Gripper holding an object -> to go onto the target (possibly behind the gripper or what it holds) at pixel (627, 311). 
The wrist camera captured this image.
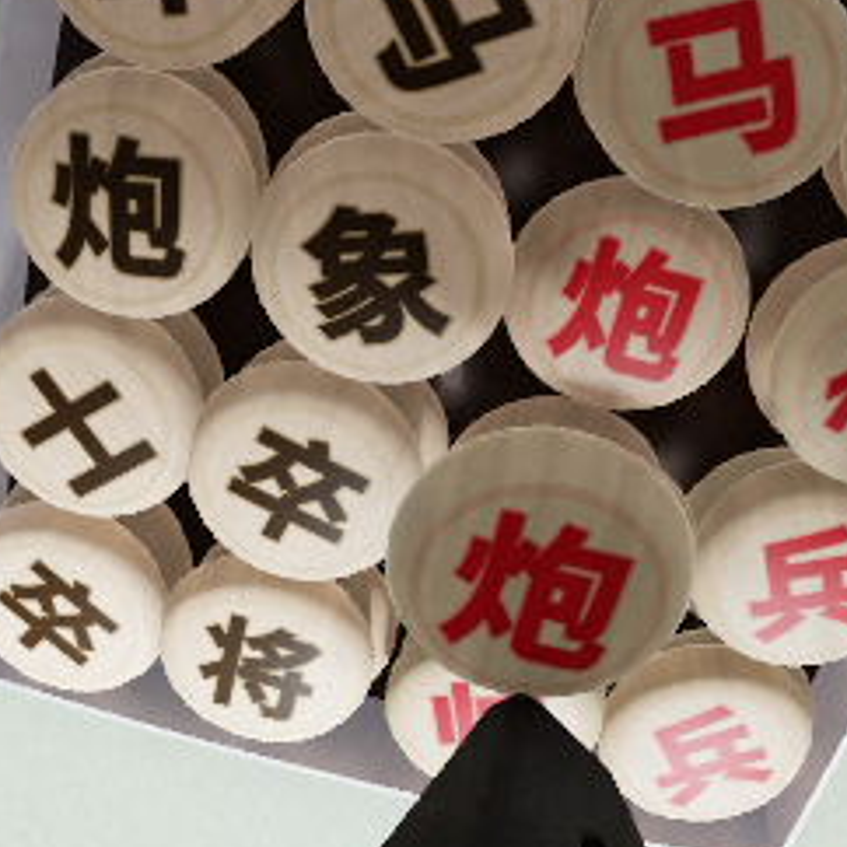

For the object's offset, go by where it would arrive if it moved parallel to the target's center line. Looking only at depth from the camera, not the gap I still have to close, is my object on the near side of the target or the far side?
It's on the far side.

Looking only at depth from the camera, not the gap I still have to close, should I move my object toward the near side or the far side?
Toward the near side.

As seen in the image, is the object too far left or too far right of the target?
Too far left

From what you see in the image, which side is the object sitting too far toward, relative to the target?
The left

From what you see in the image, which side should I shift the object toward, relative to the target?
The right
